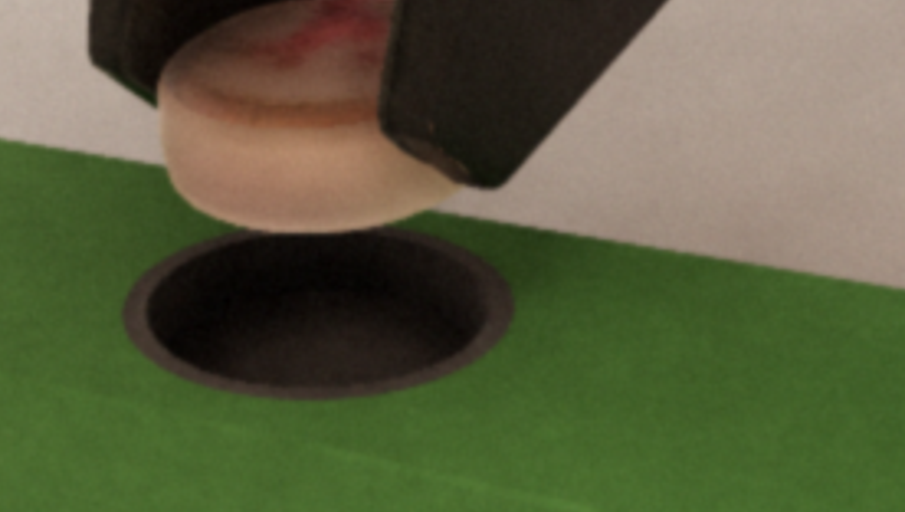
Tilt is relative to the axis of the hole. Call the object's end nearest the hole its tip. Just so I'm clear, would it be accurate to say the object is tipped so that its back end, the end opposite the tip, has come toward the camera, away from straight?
Yes

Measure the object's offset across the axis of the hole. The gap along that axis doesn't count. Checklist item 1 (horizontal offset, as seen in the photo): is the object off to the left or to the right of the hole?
Right

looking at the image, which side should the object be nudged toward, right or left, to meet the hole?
left

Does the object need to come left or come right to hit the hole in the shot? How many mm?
Left, 1.2 mm

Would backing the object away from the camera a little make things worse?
Yes

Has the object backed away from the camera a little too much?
Yes

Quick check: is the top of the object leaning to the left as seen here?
Yes.

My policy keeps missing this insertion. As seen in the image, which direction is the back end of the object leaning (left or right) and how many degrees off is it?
Left, 3.0 degrees
